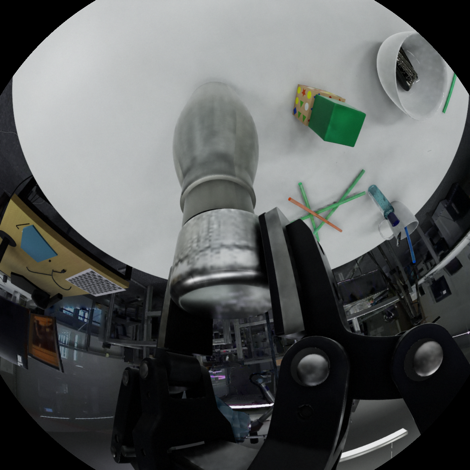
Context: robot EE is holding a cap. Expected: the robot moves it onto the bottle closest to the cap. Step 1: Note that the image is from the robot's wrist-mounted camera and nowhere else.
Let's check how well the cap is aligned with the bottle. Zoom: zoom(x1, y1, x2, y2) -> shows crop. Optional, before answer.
zoom(160, 150, 350, 340)
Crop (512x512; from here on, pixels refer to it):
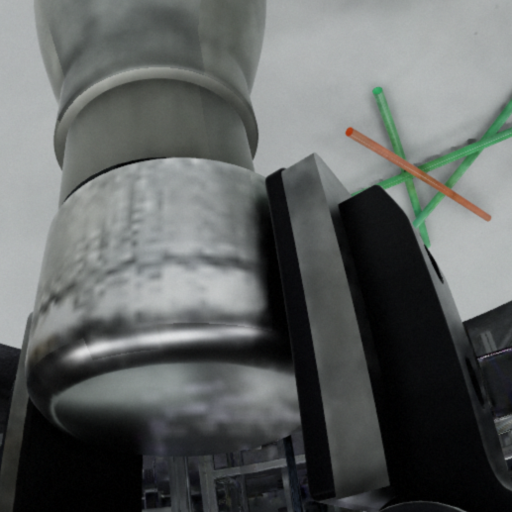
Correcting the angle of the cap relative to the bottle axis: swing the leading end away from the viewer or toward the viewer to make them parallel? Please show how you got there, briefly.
If it were straight, the cap would be seen about 55° from end-on
It's seen about 50° from end-on
Its back end leans 55 - 50 = 5° toward the viewer, so its leading end points away from the viewer
Answer: toward
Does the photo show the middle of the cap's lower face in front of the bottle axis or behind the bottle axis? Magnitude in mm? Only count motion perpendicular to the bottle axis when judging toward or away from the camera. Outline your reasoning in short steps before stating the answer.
Leading end at [179, 252], bottle at [161, 232]
Gap along the axis ≈ 3.7 mm
Pushed straight on, it lands at [177, 232]
Its miss has a component of 1.2 px away from the viewer
Scale that way ≈ 3.97 px/mm
Offset = 1.2 / 3.97 = 0.3 mm
Answer: behind, 0.3 mm
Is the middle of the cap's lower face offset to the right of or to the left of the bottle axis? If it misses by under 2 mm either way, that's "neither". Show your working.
Leading end at [179, 252], bottle at [161, 232]
Gap along the axis ≈ 3.7 mm
Pushed straight on, it lands at [177, 232]
Its miss has a component of 16.5 px to the right
Scale that way ≈ 6.51 px/mm
Offset = 16.5 / 6.51 = 2.5 mm
Answer: right
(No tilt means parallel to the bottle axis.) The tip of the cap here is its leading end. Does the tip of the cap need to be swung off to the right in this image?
No.
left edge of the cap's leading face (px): [52, 256]
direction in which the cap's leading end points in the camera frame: [-0.04, -0.74, 0.67]
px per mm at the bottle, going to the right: 6.5
